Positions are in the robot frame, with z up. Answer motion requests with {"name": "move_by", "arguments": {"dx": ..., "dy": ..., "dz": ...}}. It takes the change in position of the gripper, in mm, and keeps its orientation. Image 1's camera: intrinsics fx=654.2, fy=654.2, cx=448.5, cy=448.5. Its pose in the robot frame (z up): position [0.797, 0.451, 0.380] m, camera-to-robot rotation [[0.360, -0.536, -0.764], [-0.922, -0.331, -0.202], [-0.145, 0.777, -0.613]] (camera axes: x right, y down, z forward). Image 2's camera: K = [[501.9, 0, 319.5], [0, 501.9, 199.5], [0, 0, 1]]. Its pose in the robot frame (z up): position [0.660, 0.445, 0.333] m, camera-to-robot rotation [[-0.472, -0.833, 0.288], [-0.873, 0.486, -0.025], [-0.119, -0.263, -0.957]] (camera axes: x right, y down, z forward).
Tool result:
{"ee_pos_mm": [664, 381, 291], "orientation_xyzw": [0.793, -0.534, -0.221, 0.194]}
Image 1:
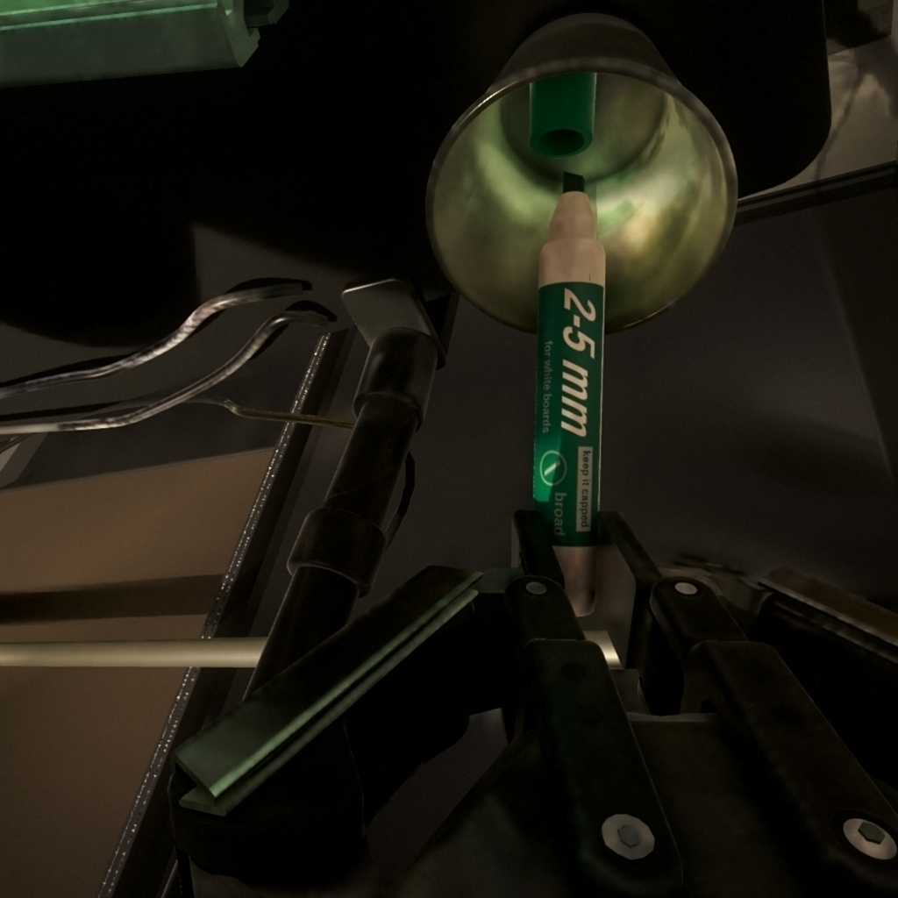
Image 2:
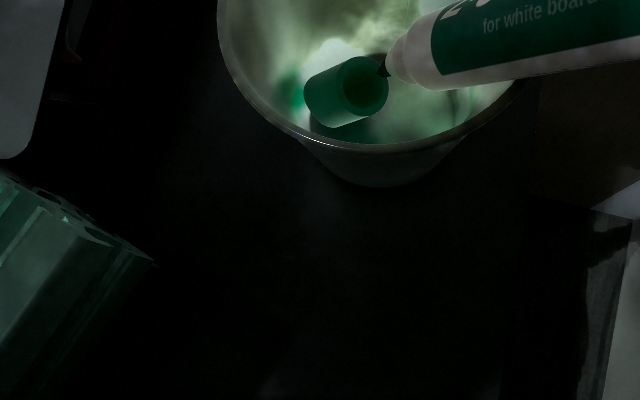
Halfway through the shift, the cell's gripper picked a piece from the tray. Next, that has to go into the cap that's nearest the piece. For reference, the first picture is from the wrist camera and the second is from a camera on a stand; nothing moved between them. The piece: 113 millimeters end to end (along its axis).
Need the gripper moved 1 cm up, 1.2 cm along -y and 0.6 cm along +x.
{"name": "move_by", "arguments": {"dx": 6, "dy": -12, "dz": 10}}
